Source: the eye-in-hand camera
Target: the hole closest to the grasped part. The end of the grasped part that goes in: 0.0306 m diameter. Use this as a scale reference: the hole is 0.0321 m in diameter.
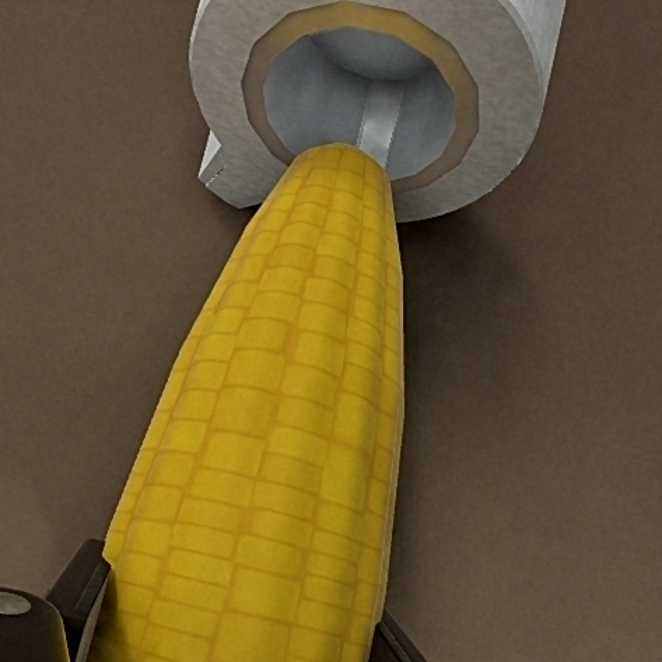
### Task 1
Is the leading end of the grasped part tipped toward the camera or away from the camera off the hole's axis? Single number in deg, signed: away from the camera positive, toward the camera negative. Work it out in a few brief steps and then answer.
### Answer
Leading end at [344, 165]
50 mm back along its center line: [281, 421]
If it were straight, that would be at [281, 423]
The difference has a component of 2.1 px toward the camera
At about 1.56 px/mm, that's 2.1 / 1.56 = 1.3 mm
Its rear end leans asin(1.3 / 50) = 1° that way, so its leading end points away from the camera
Answer: 1

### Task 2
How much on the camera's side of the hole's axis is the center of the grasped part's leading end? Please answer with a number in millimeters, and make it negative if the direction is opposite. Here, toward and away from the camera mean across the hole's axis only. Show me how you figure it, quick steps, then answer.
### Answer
Leading end at [344, 165], hole at [357, 116]
Gap along the axis ≈ 0.3 mm
Pushed straight in, it lands at [344, 164]
Its miss has a component of 49.5 px away from the camera
Scale that way ≈ 4.17 px/mm
Offset = 49.5 / 4.17 = 11.9 mm
Answer: -11.9

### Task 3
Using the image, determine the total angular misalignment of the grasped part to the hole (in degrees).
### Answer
2°
